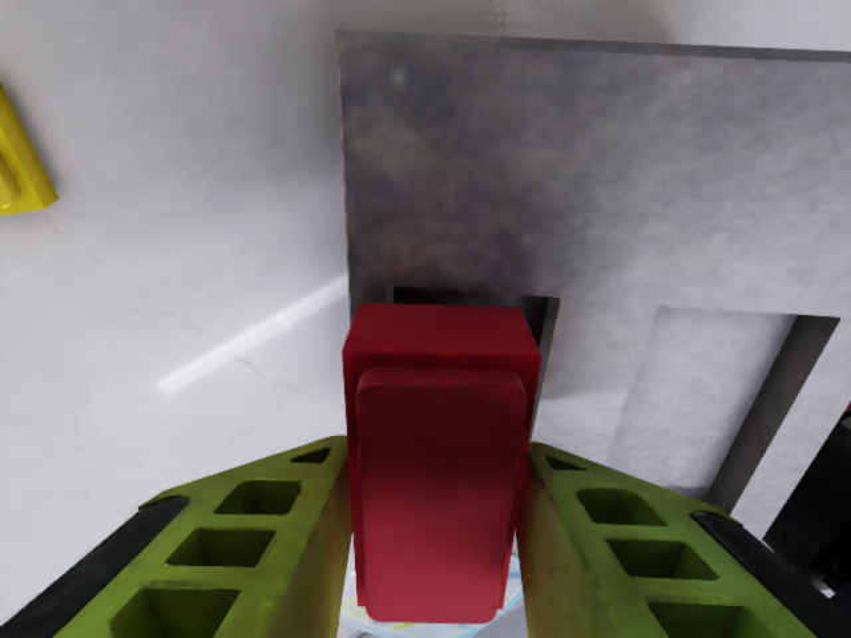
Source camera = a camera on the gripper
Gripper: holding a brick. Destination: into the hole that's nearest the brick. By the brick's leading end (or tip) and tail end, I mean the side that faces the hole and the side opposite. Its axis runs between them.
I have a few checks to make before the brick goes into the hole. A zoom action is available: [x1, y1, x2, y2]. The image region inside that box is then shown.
[160, 50, 690, 580]
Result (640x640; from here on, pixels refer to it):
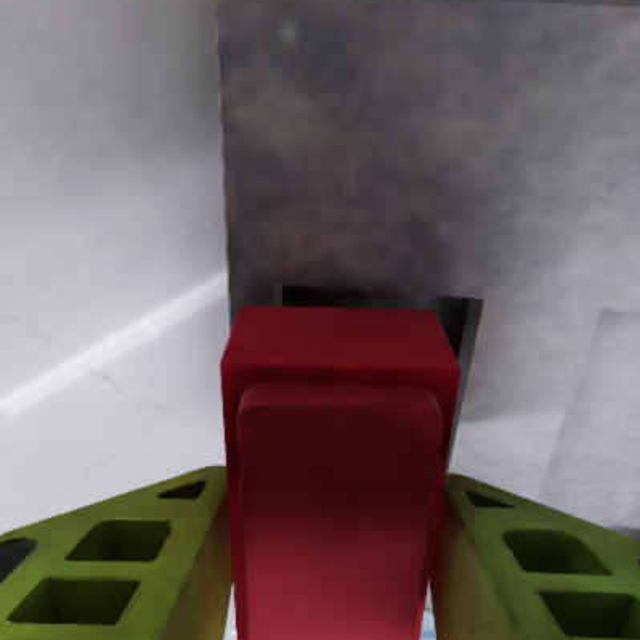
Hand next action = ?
Tilt the brick's tail end 4 deg left and 4 deg away from the camera, pivoting on its leading end. Shift the brick 0.0059 m right and 0.0023 m away from the camera. Then slide it straight in.
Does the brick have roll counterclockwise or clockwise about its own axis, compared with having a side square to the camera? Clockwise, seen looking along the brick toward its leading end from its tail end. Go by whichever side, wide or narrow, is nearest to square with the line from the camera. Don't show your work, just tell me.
clockwise
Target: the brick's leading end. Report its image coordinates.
(331, 464)
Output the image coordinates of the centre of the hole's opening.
(362, 443)
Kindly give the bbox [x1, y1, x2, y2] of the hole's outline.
[273, 283, 484, 562]
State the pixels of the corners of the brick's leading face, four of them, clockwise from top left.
(239, 304), (435, 309), (401, 586), (250, 583)
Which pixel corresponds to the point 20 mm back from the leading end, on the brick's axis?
(332, 549)
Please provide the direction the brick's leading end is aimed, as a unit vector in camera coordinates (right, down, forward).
[0.00, -0.43, 0.90]
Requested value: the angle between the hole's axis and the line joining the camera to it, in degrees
41 deg
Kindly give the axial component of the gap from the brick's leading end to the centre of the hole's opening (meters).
0.0091 m
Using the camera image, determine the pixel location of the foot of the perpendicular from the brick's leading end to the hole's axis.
(361, 475)
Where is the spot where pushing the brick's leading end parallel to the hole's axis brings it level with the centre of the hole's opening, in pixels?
(333, 432)
